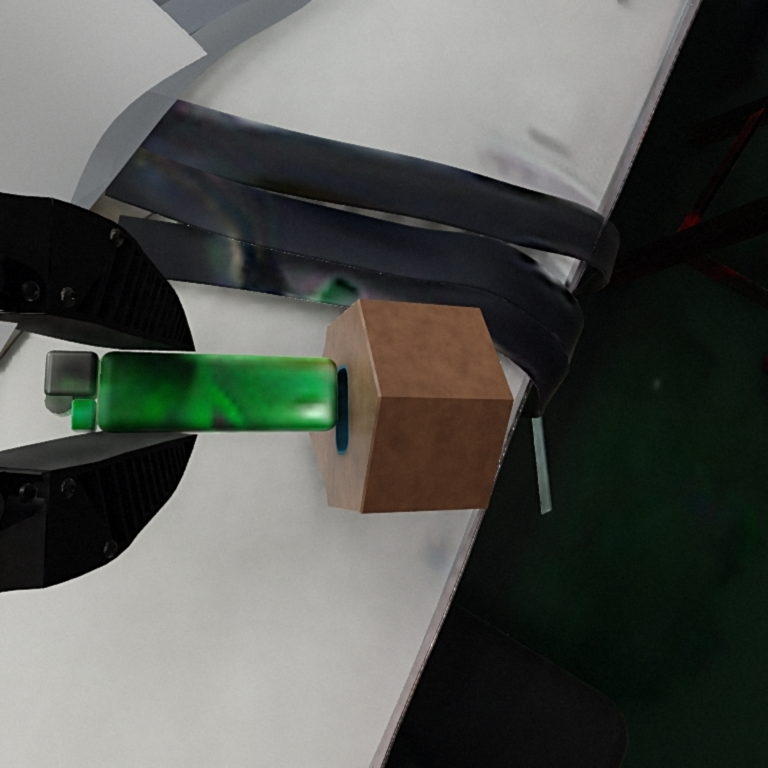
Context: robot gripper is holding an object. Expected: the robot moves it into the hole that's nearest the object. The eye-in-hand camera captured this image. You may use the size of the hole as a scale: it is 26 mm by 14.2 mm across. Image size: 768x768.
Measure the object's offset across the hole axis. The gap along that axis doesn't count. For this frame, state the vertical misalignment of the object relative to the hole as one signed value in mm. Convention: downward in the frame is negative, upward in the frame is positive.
+4.6 mm
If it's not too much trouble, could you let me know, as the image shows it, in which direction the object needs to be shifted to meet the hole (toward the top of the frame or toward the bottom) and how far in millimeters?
Toward the bottom of the frame, 4.6 mm
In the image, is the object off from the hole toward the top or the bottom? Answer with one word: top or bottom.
top
